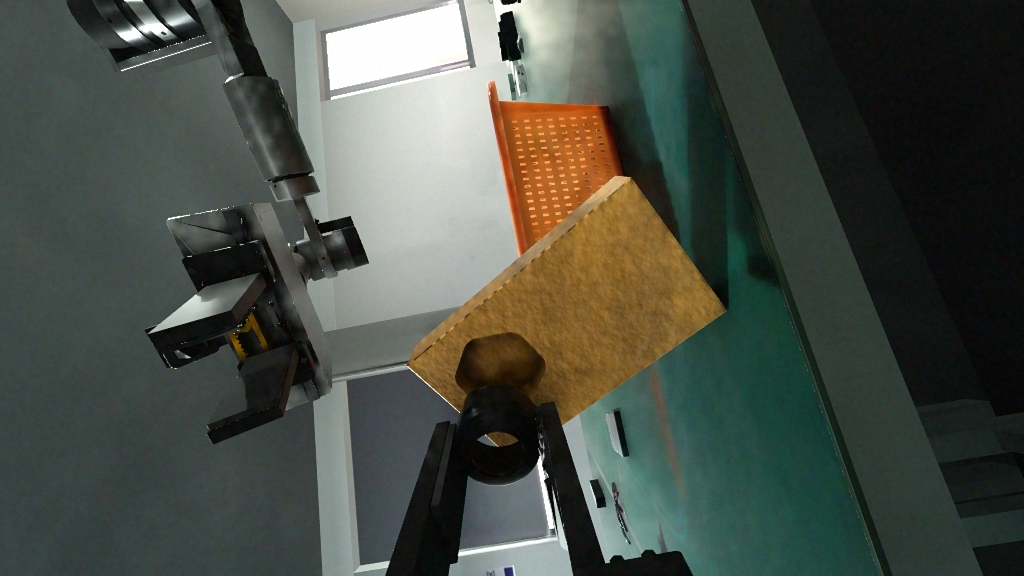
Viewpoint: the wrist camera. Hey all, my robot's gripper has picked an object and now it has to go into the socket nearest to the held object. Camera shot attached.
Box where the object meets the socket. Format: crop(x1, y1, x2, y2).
crop(410, 250, 640, 480)
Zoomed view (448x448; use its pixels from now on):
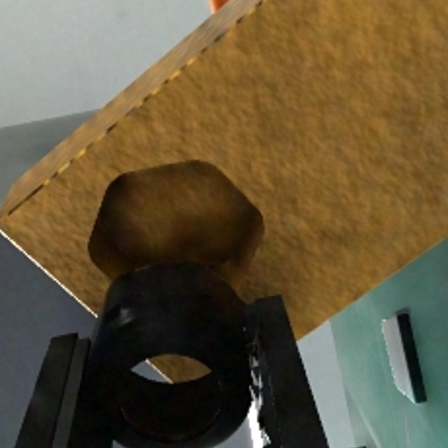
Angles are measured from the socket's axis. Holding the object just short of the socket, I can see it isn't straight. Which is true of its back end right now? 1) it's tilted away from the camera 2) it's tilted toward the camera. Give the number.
2
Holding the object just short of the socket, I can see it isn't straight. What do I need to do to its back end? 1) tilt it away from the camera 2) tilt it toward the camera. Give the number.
1
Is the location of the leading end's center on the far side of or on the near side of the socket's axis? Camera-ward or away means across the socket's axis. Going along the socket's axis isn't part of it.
Far side
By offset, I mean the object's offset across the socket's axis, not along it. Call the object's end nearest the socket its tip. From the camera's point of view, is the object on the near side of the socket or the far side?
The far side.
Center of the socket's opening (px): [176, 238]
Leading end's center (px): [172, 326]
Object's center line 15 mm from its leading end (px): [171, 366]
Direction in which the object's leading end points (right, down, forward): [-0.02, -0.27, 0.96]
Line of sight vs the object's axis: 36°
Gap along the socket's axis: 9.1 mm
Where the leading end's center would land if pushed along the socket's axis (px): [173, 303]
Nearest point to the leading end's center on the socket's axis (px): [175, 258]
